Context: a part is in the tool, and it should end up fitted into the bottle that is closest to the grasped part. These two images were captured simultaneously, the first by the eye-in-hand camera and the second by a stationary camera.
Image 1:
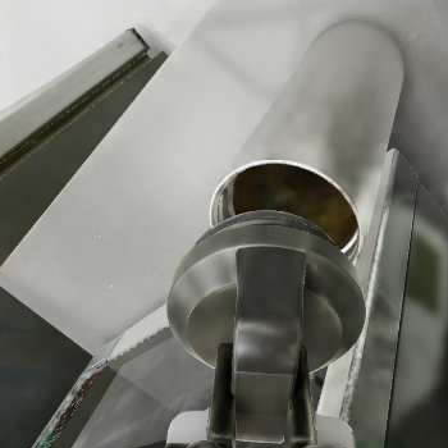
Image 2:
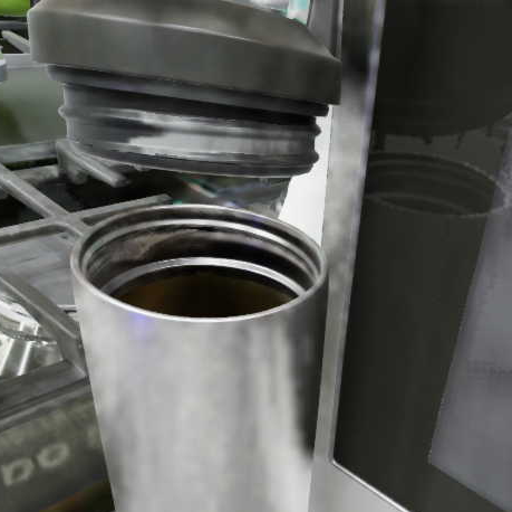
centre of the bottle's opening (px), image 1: (282,233)
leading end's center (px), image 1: (266,270)
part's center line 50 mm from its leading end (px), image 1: (262,366)
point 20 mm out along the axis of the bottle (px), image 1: (270,260)
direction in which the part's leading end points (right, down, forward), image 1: [0.06, -0.74, 0.67]
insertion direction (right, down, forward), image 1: [0.31, -0.71, 0.63]
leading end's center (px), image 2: (197,161)
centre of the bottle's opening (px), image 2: (205,254)
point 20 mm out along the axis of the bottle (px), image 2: (202,190)
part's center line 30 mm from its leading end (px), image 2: (196,38)
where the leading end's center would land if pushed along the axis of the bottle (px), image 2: (202,253)
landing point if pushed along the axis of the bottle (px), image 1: (283,232)

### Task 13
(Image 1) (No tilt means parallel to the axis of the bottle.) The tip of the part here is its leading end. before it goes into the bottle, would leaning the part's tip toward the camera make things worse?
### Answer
no

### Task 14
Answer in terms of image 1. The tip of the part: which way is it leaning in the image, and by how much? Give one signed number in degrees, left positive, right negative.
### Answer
14°

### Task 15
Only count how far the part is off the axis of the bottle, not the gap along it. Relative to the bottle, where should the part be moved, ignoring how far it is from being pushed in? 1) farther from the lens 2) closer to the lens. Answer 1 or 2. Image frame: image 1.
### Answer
1

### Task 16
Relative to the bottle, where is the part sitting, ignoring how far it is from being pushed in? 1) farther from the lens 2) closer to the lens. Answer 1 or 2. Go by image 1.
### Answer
2

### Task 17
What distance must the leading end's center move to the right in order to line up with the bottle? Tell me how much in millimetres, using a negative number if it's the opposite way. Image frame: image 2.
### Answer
+0.9
